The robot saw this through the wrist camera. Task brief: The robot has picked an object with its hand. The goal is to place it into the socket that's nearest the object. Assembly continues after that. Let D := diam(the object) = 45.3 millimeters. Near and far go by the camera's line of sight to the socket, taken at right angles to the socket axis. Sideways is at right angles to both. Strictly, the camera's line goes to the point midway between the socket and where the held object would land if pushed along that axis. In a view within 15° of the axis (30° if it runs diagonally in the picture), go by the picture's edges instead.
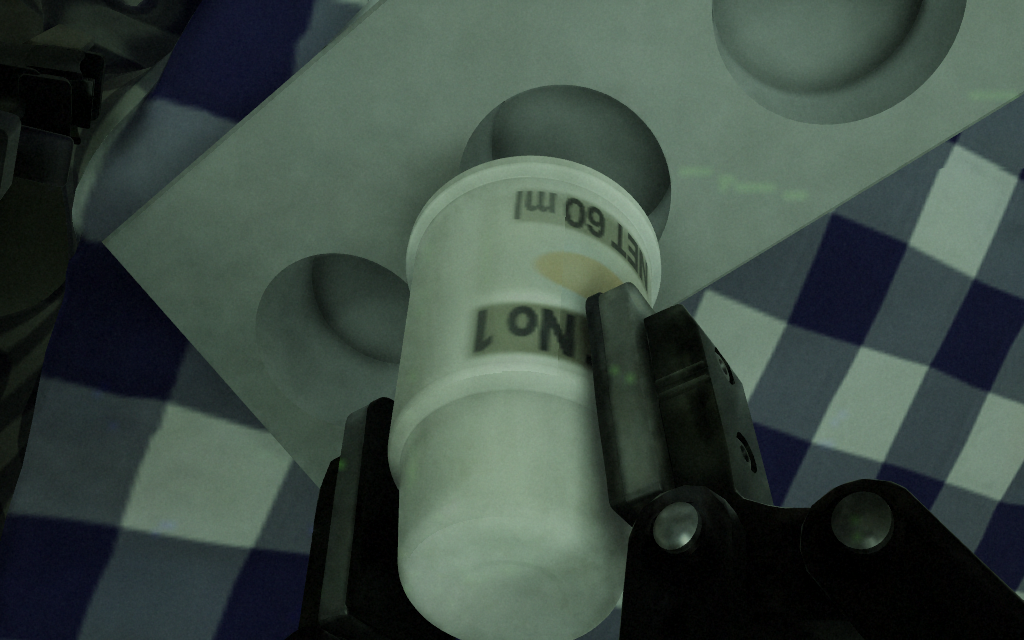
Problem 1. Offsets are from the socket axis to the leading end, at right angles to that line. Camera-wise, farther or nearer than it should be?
Farther

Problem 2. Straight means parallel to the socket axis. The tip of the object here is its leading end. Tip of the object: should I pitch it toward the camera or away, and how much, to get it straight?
Away, 10.4°

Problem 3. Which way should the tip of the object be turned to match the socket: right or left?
Right

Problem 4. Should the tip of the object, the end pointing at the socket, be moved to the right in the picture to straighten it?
Yes
